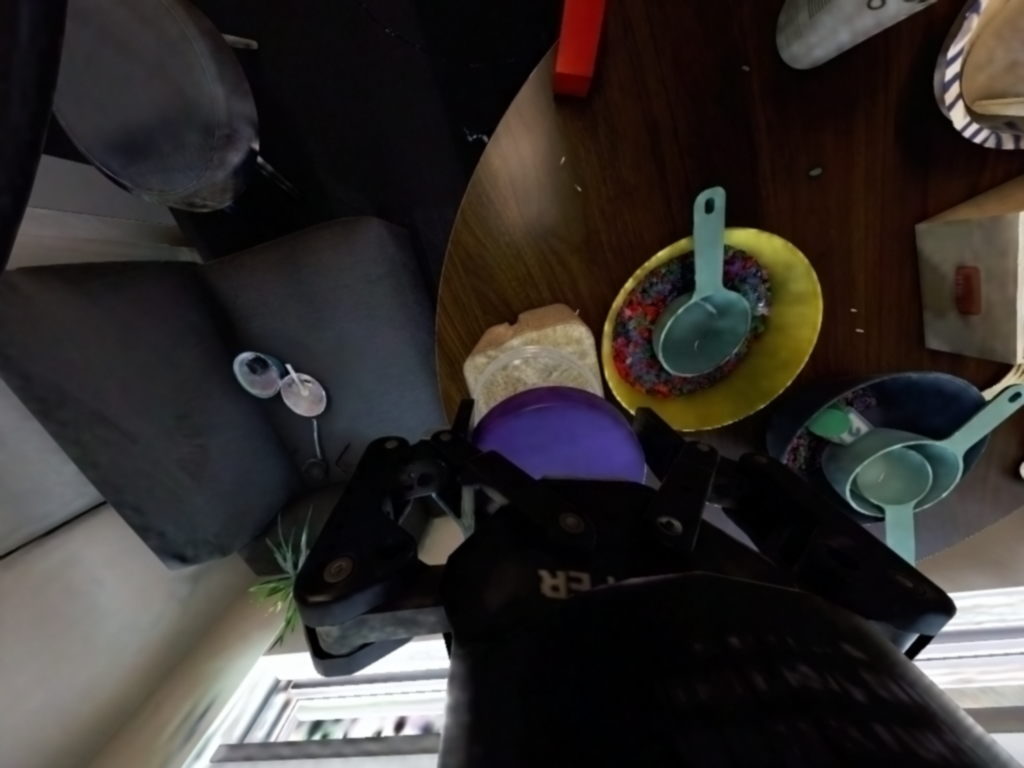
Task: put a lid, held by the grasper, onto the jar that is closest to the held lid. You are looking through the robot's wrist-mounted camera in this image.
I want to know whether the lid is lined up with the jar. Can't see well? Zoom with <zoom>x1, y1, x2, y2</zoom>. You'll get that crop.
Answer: <zoom>420, 300, 740, 620</zoom>
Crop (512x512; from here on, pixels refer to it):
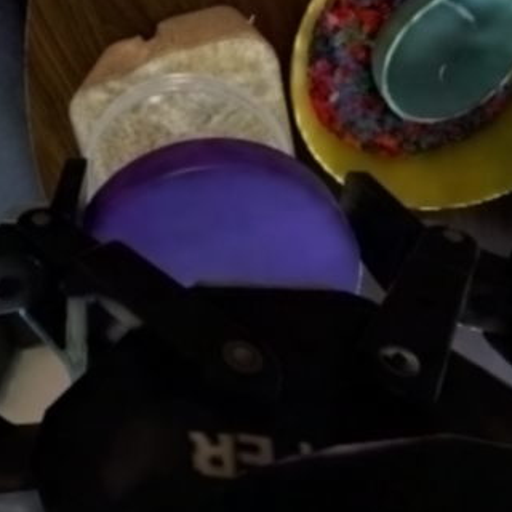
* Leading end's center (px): (208, 260)
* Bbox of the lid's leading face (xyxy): [73, 137, 344, 356]
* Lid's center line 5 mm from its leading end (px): (210, 270)
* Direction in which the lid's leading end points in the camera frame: [-0.01, -0.44, 0.90]
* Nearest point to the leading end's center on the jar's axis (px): (189, 238)
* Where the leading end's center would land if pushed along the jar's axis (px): (203, 208)
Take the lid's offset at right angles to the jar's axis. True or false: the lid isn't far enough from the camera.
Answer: False
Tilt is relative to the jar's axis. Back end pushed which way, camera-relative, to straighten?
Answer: Toward the camera.
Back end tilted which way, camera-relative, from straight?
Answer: Away from the camera.
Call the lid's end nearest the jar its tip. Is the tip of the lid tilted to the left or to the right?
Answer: The tip is tilted to the left.
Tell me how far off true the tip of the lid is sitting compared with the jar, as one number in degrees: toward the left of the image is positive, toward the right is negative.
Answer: 4°
